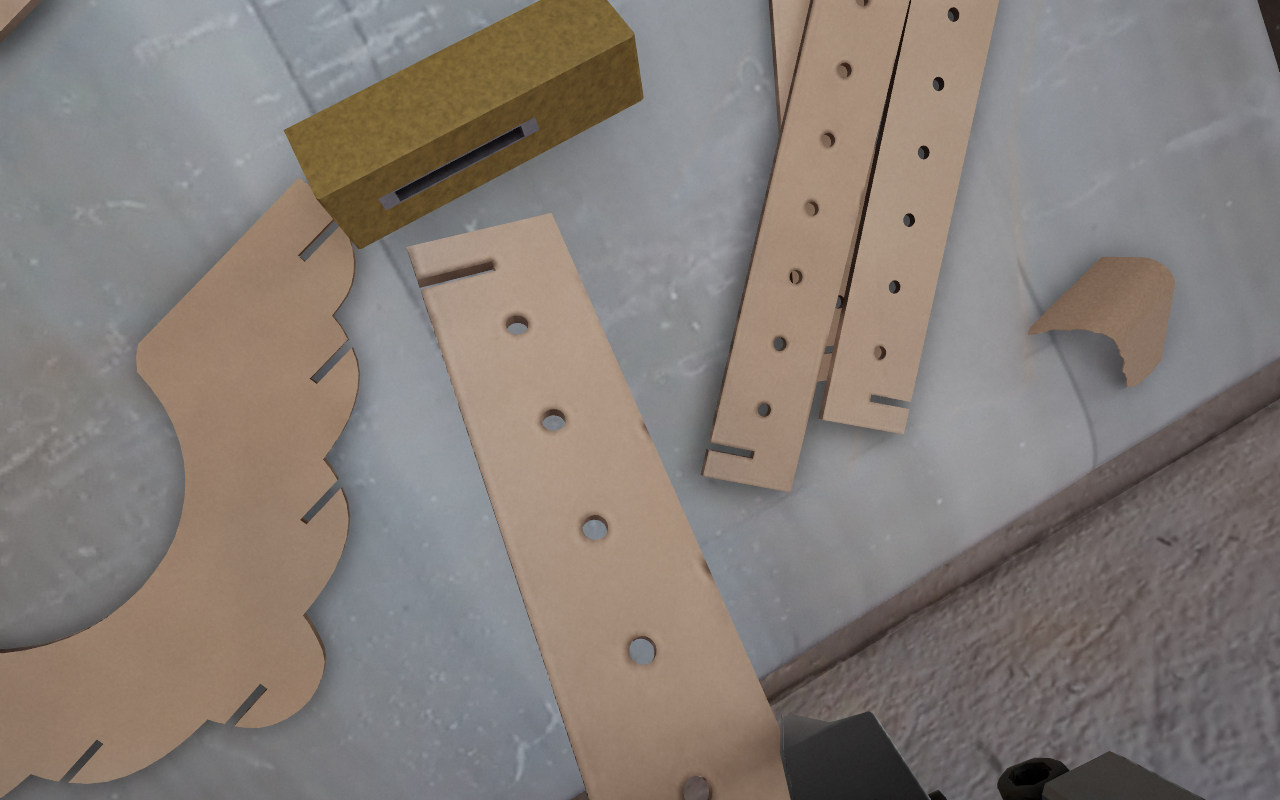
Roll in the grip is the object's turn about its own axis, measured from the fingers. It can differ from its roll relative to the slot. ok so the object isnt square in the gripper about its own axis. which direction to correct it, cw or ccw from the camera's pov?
ccw

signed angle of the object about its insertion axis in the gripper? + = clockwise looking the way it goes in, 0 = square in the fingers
+18°

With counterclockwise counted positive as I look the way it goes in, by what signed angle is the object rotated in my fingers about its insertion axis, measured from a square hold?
-18°

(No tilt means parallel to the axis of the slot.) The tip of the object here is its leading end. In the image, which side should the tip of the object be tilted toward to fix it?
Left

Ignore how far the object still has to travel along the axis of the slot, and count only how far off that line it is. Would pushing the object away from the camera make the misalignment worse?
No

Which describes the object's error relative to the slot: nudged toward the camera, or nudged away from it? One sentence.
It's nudged toward the camera.

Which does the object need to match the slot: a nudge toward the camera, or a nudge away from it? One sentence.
It needs a nudge away from the camera.

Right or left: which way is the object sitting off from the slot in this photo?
left

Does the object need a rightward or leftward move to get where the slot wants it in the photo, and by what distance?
Rightward, 4.3 mm

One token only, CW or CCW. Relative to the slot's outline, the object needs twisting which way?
CCW

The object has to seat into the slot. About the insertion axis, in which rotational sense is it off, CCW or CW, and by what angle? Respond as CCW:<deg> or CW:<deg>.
CW:14
